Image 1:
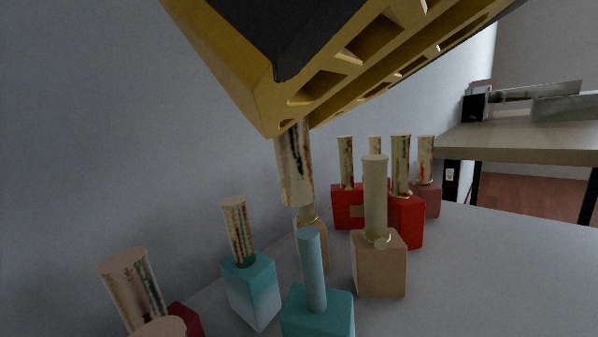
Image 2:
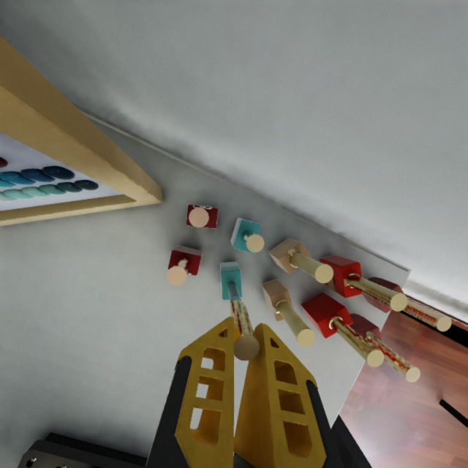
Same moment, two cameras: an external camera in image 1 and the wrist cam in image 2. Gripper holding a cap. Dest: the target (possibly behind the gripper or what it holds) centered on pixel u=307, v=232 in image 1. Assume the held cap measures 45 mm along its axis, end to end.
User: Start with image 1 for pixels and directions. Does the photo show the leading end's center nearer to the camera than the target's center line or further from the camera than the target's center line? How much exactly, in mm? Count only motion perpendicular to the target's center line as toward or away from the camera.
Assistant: 0 mm
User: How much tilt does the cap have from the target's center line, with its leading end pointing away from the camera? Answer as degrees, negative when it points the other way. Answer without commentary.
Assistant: 1
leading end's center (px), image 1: (298, 199)
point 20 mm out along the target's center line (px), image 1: (301, 185)
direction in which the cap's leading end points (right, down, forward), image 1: [0.11, 0.95, 0.28]
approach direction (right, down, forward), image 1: [0.12, 0.96, 0.26]
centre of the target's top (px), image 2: (235, 301)
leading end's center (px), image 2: (237, 307)
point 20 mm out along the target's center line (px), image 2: (238, 313)
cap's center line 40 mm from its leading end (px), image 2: (244, 342)
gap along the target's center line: 15 mm
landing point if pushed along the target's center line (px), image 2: (235, 299)
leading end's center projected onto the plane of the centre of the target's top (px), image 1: (302, 232)
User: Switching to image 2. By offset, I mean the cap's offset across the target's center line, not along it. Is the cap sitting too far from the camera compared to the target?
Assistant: No
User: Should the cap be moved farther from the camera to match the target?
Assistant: Yes
